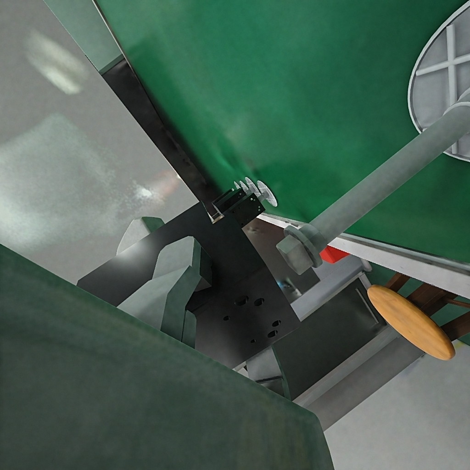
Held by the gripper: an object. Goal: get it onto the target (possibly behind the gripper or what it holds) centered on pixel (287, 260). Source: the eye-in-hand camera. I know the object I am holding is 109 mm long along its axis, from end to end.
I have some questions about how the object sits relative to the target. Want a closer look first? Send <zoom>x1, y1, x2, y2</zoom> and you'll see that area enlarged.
<zoom>170, 170, 340, 340</zoom>
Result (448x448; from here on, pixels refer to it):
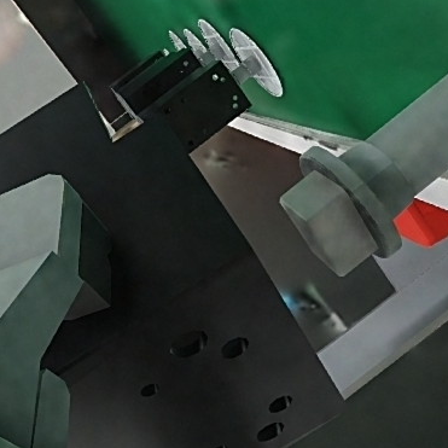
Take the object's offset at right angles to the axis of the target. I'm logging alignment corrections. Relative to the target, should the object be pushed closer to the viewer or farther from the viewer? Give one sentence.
It should be pushed farther from the viewer.
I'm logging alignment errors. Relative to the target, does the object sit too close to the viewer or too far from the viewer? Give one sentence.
It sits too close to the viewer.
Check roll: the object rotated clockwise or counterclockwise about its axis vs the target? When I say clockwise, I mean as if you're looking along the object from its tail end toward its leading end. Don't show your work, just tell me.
Clockwise
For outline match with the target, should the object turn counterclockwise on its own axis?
Yes
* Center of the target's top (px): (308, 238)
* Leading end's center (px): (258, 265)
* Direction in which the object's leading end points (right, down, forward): [0.84, -0.54, -0.02]
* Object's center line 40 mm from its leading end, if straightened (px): (104, 383)
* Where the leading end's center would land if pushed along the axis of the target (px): (305, 229)
